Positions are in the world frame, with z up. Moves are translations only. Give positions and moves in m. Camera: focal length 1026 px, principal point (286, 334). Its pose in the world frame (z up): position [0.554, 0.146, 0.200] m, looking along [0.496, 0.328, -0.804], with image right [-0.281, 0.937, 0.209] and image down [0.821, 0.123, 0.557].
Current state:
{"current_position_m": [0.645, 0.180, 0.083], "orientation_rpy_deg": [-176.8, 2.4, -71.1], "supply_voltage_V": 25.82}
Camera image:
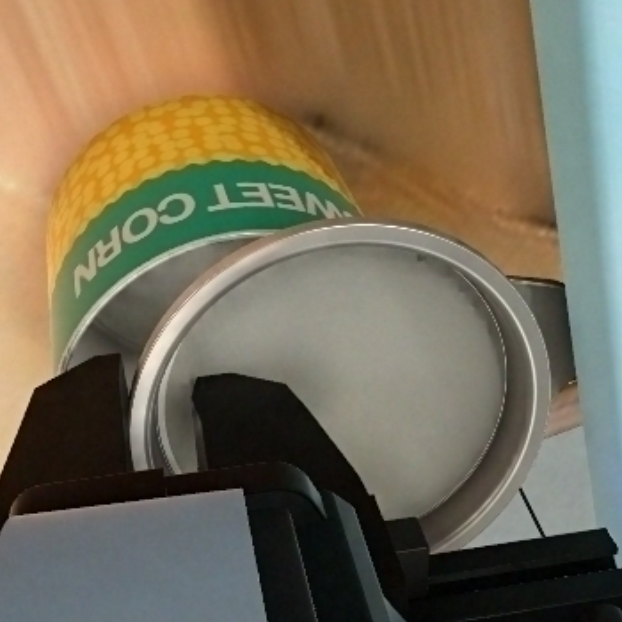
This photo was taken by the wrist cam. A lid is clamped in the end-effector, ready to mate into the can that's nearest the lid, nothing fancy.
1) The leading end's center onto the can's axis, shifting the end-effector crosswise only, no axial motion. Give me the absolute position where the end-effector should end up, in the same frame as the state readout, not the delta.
[0.653, 0.170, 0.083]
